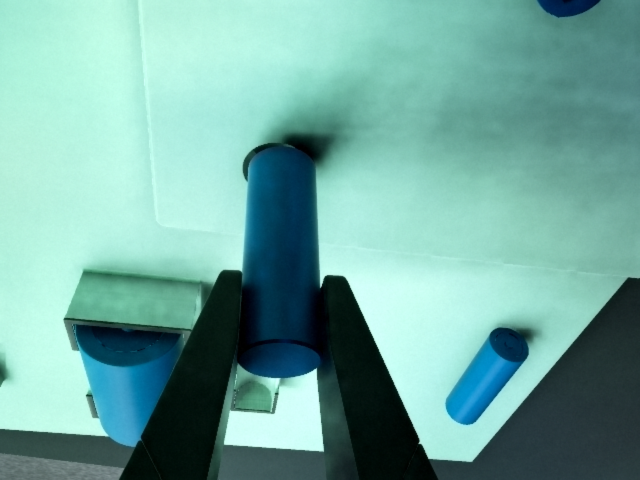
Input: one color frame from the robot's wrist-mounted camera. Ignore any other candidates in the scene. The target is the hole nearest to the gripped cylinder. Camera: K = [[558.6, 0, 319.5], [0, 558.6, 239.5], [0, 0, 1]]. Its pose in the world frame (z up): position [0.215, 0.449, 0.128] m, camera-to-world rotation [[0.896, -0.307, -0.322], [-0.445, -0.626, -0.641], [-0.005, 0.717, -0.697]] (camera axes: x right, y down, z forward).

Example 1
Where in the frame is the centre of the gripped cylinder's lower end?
(282, 169)
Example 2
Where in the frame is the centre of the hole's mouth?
(277, 171)
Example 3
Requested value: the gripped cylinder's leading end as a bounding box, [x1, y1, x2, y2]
[248, 144, 315, 192]
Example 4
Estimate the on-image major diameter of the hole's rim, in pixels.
68 px
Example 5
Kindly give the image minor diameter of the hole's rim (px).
53 px
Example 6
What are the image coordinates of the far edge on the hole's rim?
(275, 196)
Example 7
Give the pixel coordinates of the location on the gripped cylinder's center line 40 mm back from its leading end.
(280, 316)
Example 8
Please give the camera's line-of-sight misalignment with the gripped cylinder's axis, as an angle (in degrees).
45°
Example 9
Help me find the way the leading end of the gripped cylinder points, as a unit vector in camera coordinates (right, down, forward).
[-0.03, -0.79, 0.61]
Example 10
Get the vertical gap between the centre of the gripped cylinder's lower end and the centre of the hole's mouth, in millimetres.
3.6 mm
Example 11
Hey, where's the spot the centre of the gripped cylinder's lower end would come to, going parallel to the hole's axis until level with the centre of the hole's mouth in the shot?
(283, 160)
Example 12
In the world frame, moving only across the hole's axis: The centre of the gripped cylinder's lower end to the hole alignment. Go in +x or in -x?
-x
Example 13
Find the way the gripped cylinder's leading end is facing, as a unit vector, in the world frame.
[0.02, 0.12, -0.99]
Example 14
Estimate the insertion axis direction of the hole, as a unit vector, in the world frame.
[0.00, 0.00, -1.00]
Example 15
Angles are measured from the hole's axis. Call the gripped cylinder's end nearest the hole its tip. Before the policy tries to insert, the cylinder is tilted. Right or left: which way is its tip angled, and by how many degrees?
Left, 3 degrees
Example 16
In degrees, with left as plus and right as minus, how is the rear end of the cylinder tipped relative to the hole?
-3°
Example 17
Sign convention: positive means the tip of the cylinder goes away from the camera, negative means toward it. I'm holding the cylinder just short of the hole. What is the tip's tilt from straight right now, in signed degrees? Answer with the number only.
-6
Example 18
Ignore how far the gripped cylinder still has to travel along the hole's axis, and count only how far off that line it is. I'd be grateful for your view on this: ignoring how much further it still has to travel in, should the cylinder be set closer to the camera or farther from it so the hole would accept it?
farther
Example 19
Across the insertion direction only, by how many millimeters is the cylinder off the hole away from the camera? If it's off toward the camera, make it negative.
-3.5 mm
